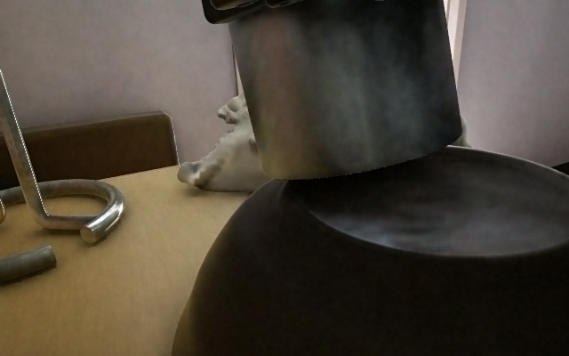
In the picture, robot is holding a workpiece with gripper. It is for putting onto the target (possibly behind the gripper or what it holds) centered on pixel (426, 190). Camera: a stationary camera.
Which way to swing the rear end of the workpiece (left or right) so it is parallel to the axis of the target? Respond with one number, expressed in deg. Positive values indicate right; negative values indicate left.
12
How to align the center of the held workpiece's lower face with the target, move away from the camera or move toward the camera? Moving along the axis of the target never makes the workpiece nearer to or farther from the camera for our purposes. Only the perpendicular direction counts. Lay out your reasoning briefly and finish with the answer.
Leading end at [356, 149], target at [426, 190]
Gap along the axis ≈ 9.5 mm
Pushed straight on, it lands at [356, 171]
Its miss has a component of 15.5 px away from the camera
Scale that way ≈ 0.94 px/mm
Offset = 15.5 / 0.94 = 16.5 mm
Answer: Toward
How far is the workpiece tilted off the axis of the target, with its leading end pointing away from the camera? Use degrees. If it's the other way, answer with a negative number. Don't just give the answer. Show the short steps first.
If it were straight, the workpiece would be seen about 73° from end-on
It's seen about 79° from end-on
Its rear end leans 79 - 73 = 6° away from the camera, so its leading end points toward the camera
Answer: -6
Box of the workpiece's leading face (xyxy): [263, 125, 462, 180]
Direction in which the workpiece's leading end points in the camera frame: [0.23, 0.95, 0.21]
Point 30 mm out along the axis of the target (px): [434, 109]
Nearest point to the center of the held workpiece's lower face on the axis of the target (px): [428, 165]
